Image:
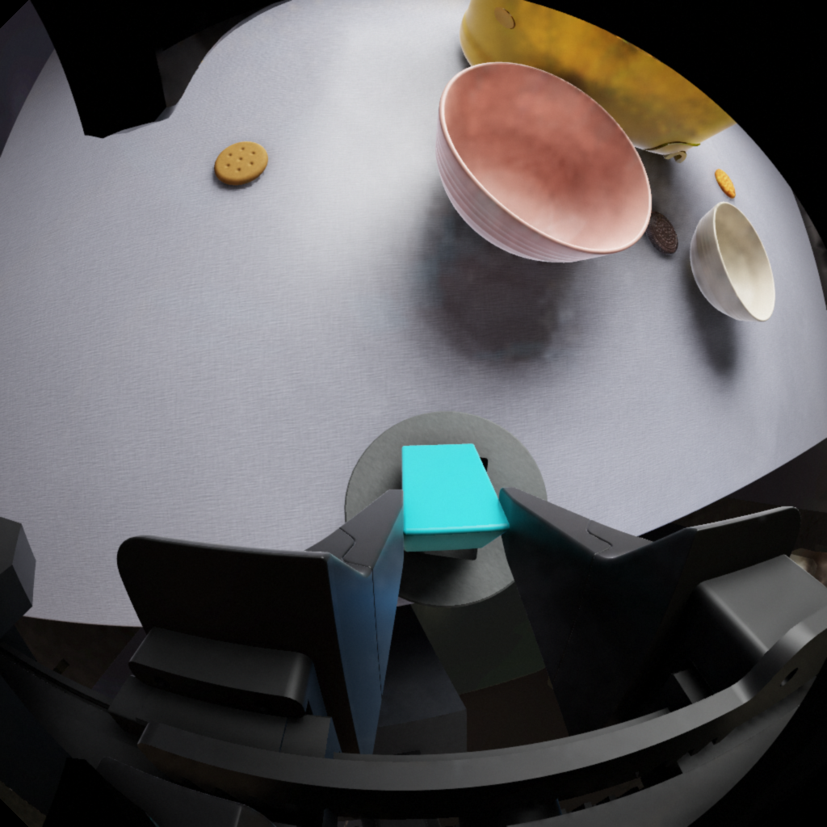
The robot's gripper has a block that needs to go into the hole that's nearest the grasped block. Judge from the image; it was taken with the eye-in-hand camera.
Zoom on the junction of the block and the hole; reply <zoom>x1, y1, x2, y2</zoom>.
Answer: <zoom>320, 380, 550, 610</zoom>
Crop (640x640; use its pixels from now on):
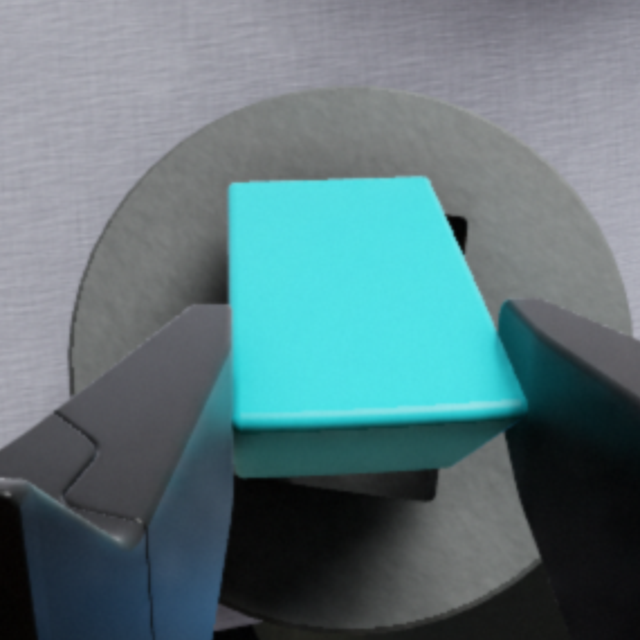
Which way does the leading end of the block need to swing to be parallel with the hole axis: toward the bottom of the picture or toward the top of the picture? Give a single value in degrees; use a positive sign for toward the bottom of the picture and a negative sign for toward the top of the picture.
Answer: -1
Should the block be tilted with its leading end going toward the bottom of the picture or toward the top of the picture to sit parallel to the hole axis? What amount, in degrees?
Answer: 1 deg up
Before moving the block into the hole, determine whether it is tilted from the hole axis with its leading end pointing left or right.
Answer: Left
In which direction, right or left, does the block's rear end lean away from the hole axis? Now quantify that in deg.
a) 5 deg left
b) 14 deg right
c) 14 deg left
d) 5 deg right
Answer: d
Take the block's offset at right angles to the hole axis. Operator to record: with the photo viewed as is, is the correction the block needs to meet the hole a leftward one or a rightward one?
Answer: Rightward
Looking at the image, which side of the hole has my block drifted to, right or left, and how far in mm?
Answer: Left, 1.9 mm
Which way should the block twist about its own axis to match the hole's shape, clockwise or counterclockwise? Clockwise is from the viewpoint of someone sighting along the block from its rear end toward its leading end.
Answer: Clockwise
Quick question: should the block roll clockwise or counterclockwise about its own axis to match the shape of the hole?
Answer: Clockwise
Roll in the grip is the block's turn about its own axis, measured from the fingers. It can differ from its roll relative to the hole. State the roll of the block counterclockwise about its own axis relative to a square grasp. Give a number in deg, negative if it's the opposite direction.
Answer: 1
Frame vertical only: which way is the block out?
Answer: Toward the top
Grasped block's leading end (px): (337, 324)
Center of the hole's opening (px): (351, 342)
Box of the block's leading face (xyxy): [227, 180, 454, 479]
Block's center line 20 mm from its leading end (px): (350, 278)
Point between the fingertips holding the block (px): (349, 352)
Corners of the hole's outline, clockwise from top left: (274, 193), (468, 217), (434, 502), (224, 472)
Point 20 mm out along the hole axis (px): (352, 304)
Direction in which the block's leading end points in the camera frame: [-0.01, 0.46, 0.89]
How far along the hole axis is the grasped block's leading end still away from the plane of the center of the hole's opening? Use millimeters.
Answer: Unclear when looking along the axis: roughly 0 to 17 mm. A look from the side would settle it.
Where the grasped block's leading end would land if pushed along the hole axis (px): (337, 339)
